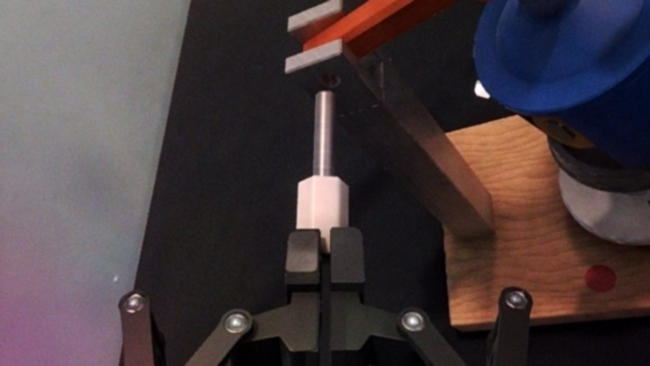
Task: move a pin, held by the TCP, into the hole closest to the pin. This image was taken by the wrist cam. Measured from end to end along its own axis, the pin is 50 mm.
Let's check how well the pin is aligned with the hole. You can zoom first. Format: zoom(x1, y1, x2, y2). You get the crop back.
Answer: zoom(260, 30, 440, 210)
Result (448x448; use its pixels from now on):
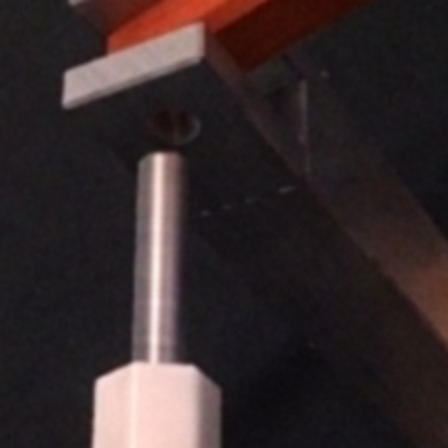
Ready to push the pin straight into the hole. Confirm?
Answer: No. Tilt the pin's tail end 7° toward the camera, pivoting on its leading end. Shift the pin 0.7 mm right and 5.3 mm away from the camera. Then push it straight in.
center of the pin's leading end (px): (164, 159)
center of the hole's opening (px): (170, 126)
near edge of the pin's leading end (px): (164, 147)
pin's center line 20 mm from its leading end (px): (160, 314)
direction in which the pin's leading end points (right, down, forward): [0.02, -0.94, 0.33]
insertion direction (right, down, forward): [0.03, -0.90, 0.43]
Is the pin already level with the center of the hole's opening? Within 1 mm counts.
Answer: no
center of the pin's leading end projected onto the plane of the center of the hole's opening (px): (165, 100)
